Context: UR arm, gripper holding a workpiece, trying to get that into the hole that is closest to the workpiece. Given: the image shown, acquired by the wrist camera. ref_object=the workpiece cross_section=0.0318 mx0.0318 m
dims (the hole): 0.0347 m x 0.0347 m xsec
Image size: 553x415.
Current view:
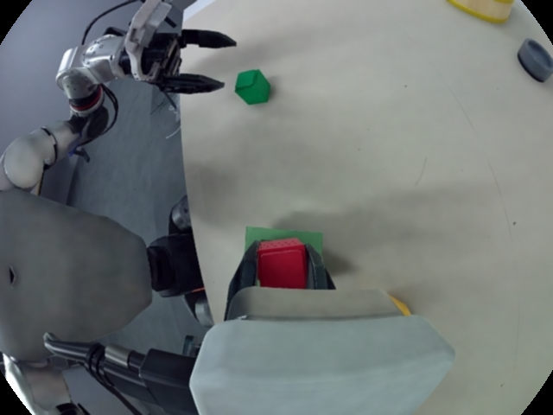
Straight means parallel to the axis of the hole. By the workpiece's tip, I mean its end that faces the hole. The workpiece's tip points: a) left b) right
b
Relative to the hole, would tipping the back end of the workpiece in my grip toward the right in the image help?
Yes
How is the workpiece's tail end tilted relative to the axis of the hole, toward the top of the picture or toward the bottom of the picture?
Down
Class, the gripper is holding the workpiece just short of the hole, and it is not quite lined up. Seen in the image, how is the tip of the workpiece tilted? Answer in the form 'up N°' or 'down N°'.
up 12°
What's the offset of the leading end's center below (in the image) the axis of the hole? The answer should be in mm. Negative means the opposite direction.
-2.0
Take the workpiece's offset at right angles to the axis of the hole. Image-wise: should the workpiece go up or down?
Down
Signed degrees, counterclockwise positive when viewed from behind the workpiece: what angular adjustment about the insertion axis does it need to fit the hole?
-12
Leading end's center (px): (279, 259)
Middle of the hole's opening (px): (279, 261)
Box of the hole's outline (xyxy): [257, 239, 301, 282]
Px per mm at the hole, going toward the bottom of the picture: 1.2
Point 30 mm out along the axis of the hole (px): (284, 261)
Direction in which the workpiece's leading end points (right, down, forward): [-0.04, 0.02, 1.00]
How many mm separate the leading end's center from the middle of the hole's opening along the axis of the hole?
Unclear when looking along the axis: roughly 0 to 17 mm. A side view would help.
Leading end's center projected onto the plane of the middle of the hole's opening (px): (279, 259)
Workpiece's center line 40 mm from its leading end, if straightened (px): (287, 259)
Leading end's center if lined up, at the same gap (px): (280, 261)
